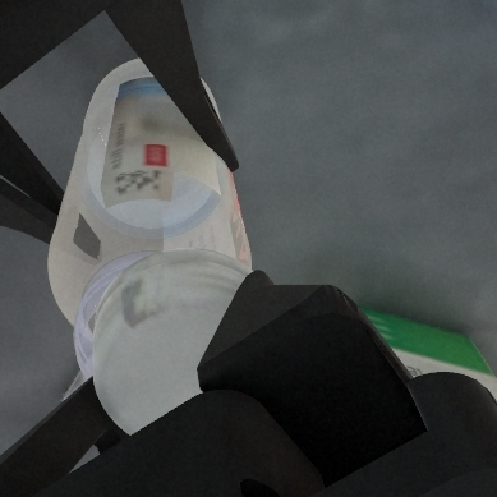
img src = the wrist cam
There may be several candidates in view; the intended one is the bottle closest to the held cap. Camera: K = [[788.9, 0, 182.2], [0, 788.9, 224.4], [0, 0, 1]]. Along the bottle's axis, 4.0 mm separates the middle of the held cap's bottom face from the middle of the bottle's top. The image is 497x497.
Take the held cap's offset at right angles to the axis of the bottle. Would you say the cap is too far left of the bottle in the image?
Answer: No
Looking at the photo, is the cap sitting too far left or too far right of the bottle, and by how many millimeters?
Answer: Too far right, 9 mm
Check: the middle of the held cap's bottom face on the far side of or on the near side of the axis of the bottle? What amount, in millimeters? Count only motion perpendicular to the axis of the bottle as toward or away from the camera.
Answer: Near side, 8 mm
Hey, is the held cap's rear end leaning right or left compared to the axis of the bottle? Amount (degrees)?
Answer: Left, 0.3°
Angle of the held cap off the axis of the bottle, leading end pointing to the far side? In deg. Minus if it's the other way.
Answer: -0.1
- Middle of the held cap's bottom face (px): (186, 327)
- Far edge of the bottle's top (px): (151, 410)
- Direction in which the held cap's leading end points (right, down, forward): [-0.02, -0.41, 0.91]
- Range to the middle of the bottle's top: 18.9 cm
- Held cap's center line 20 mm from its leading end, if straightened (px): (190, 379)
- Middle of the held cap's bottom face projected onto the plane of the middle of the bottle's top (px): (186, 318)
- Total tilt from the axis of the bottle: 0.3°
